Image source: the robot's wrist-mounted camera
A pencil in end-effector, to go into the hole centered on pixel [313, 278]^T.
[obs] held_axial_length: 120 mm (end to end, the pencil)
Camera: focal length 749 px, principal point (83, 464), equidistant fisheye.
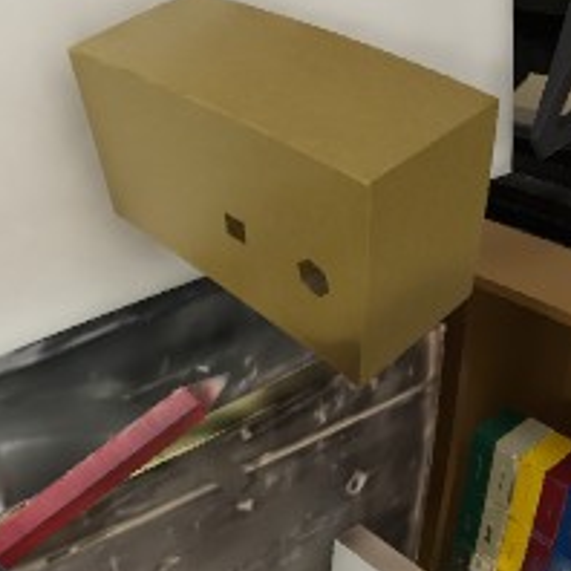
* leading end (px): (231, 373)
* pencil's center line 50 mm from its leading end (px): (30, 526)
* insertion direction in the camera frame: [0.80, -0.58, 0.16]
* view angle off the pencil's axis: 75°
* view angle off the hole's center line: 58°
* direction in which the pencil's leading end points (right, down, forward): [0.80, -0.60, 0.03]
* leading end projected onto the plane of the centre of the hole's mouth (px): (310, 314)
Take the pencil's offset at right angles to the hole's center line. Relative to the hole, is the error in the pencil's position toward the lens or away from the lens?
Away from the lens
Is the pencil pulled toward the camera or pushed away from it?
pushed
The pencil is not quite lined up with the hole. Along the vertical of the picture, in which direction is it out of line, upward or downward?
Downward
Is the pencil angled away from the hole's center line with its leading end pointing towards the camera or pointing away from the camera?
towards
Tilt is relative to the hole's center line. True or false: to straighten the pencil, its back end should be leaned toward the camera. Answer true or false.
true
